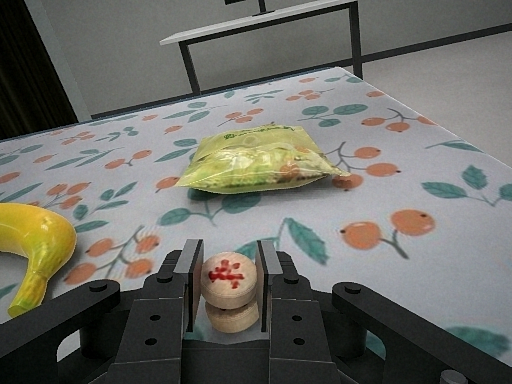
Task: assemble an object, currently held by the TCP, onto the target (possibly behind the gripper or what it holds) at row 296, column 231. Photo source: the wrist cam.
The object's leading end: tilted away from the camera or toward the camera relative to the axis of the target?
away

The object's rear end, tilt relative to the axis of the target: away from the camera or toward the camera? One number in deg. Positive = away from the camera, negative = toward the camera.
-11

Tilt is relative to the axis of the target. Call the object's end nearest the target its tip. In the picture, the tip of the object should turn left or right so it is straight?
right

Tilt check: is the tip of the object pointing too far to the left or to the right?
left

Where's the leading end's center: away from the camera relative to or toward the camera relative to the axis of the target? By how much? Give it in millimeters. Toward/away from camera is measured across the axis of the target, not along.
toward, 0.3 mm

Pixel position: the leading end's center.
[228, 286]

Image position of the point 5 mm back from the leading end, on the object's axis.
[228, 278]

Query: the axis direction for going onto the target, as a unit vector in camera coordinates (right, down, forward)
[0.20, 0.86, 0.46]

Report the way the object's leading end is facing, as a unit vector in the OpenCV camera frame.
[-0.06, 0.81, 0.58]

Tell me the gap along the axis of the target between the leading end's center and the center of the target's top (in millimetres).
6.2 mm

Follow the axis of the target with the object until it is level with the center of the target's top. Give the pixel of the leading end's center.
[232, 297]

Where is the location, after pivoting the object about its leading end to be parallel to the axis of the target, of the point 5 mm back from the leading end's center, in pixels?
[226, 278]
